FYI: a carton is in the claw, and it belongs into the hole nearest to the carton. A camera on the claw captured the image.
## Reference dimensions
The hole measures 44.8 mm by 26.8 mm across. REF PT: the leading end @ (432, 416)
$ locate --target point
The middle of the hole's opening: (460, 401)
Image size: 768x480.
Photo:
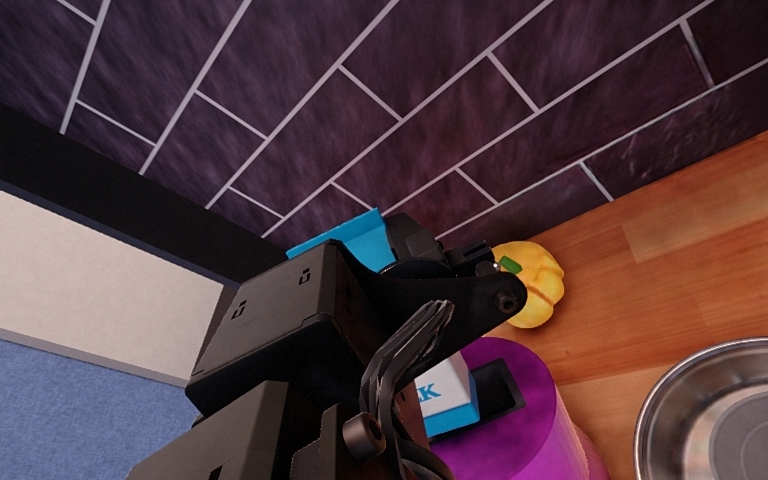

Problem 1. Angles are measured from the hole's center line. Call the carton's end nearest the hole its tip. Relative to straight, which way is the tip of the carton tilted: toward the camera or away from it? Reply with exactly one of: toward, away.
toward

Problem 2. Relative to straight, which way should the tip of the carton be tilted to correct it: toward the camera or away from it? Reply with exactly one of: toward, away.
away

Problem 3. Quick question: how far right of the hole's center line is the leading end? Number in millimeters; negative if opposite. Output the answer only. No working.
-14.3

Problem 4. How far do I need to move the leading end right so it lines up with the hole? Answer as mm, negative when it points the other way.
+14.3

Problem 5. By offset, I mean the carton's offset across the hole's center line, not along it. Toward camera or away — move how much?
3.1 mm away from the camera.

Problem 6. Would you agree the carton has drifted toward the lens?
Yes

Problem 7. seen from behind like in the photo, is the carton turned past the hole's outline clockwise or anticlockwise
clockwise

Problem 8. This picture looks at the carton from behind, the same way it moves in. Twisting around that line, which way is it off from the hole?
Clockwise.

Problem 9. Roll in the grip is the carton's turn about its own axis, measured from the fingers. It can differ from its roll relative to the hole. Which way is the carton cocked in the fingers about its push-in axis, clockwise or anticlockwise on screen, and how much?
clockwise, 9°

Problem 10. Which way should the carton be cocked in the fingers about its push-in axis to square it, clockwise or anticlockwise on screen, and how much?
anticlockwise, 9°
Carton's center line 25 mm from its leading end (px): (407, 370)
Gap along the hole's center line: 5.0 mm
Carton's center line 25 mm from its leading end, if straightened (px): (407, 377)
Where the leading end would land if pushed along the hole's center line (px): (436, 423)
